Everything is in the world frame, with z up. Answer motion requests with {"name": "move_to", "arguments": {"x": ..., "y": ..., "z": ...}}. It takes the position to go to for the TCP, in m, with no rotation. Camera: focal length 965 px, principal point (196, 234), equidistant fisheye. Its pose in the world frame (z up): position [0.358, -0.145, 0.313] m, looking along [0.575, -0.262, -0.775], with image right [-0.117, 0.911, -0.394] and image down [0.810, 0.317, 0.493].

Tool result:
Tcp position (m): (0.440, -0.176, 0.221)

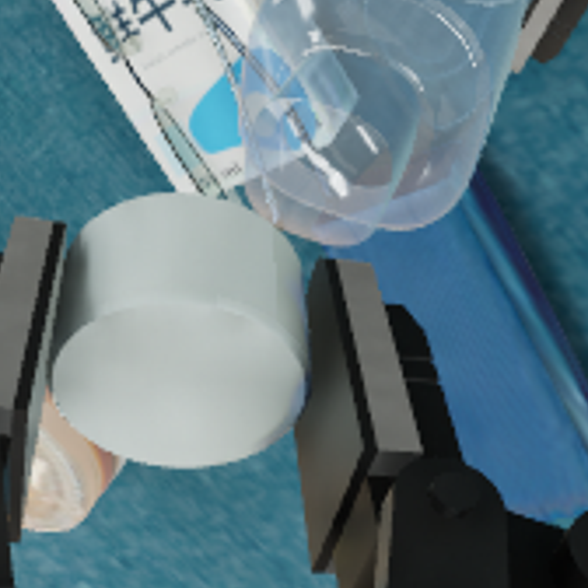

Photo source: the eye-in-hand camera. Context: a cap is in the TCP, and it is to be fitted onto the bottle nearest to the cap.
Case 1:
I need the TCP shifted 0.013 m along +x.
{"name": "move_to", "arguments": {"x": 0.453, "y": -0.176, "z": 0.221}}
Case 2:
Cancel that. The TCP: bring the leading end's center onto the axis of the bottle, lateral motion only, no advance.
{"name": "move_to", "arguments": {"x": 0.439, "y": -0.169, "z": 0.221}}
